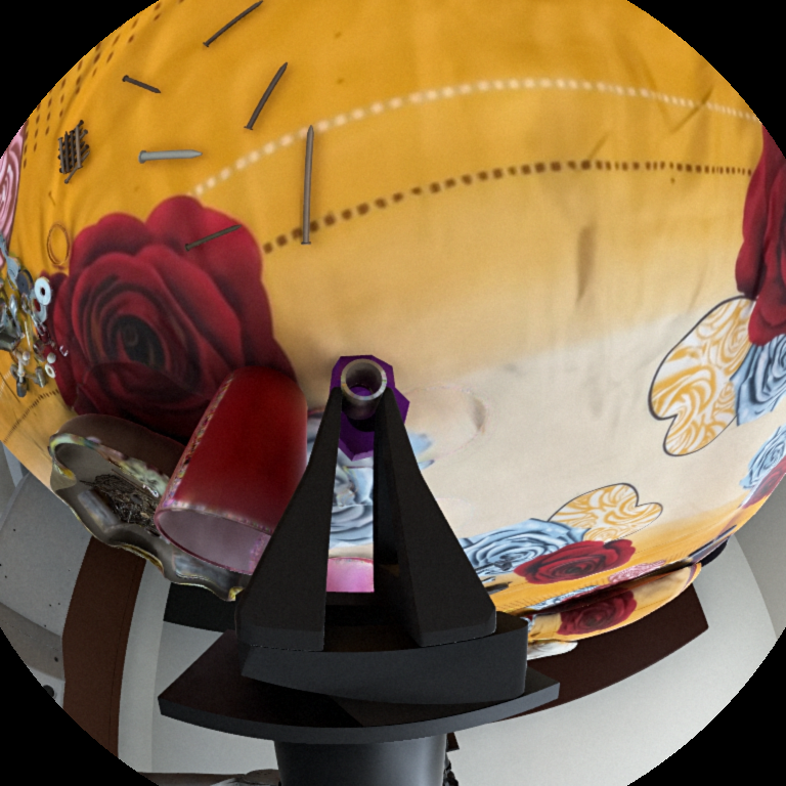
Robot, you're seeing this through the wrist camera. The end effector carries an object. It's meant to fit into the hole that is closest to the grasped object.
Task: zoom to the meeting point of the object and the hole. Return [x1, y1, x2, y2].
[300, 360, 420, 480]
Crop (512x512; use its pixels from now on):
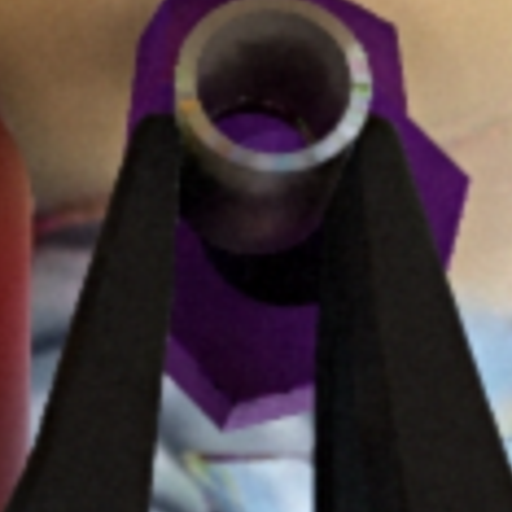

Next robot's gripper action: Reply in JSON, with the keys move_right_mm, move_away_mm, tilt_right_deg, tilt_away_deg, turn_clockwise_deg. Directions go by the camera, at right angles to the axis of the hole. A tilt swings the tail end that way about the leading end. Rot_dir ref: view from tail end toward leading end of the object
{"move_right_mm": 4.3, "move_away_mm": 0.3, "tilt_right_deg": 0, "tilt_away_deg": -4, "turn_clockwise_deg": 0}

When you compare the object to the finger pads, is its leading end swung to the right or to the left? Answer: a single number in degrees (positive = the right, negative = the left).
1.1

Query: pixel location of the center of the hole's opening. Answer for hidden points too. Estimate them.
(288, 217)

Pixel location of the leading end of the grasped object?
(252, 176)

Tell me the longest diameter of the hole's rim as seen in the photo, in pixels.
182 px

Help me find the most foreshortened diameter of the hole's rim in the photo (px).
174 px

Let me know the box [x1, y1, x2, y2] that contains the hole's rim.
[197, 130, 378, 307]

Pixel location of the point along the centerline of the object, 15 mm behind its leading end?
(267, 107)

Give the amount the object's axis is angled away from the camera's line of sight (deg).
21.7°

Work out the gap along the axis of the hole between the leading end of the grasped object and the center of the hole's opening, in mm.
10 mm

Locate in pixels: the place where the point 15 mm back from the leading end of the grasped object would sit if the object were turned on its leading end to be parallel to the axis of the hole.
(265, 120)

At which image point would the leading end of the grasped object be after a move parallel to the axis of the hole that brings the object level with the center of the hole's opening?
(244, 208)
